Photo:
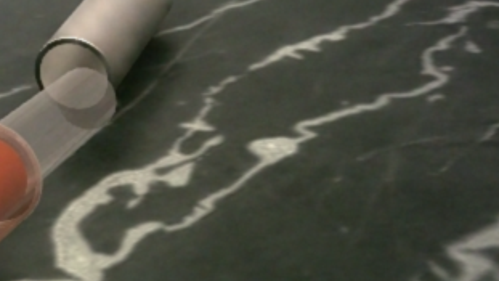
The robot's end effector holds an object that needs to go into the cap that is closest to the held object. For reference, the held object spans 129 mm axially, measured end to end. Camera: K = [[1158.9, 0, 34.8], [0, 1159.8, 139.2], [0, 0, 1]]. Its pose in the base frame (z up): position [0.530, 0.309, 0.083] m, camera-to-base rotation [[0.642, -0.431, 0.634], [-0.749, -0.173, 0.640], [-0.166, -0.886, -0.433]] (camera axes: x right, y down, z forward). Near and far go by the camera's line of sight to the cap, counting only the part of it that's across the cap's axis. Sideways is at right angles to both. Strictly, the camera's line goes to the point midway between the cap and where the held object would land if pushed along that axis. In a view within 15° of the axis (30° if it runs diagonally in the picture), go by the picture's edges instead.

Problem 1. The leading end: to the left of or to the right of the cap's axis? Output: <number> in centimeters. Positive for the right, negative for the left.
0.38
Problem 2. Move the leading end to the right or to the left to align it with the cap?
Left
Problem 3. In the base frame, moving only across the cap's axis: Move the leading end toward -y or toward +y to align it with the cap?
+y
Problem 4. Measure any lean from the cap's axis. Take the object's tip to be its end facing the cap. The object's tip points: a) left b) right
b
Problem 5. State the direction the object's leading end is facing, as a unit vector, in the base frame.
[0.93, 0.32, -0.17]
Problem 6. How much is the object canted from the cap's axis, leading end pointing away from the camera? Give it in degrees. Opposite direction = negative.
6.7
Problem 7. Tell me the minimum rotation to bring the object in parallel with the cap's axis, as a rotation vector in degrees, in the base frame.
[3, -9, 1]
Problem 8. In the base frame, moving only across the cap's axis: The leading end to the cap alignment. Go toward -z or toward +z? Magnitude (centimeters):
0.24 cm +z
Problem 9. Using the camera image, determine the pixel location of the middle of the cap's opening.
[73, 76]
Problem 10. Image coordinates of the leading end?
[86, 98]
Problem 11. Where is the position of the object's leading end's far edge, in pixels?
[68, 121]
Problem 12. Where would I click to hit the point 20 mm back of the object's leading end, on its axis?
[38, 136]
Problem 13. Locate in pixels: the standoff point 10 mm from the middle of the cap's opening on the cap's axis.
[53, 103]
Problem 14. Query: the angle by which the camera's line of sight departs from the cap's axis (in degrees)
32.0
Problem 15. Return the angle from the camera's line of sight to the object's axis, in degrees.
26.6
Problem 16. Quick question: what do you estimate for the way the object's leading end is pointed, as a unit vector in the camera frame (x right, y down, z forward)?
[0.39, -0.31, 0.87]
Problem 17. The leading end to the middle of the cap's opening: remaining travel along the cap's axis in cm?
0.35 cm
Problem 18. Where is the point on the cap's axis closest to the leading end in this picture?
[66, 85]
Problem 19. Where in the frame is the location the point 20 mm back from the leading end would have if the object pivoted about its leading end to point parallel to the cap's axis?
[43, 157]
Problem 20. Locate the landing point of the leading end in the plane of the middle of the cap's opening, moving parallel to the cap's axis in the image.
[92, 89]
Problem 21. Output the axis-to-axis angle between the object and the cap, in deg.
9.7
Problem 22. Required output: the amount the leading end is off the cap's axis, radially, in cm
0.38
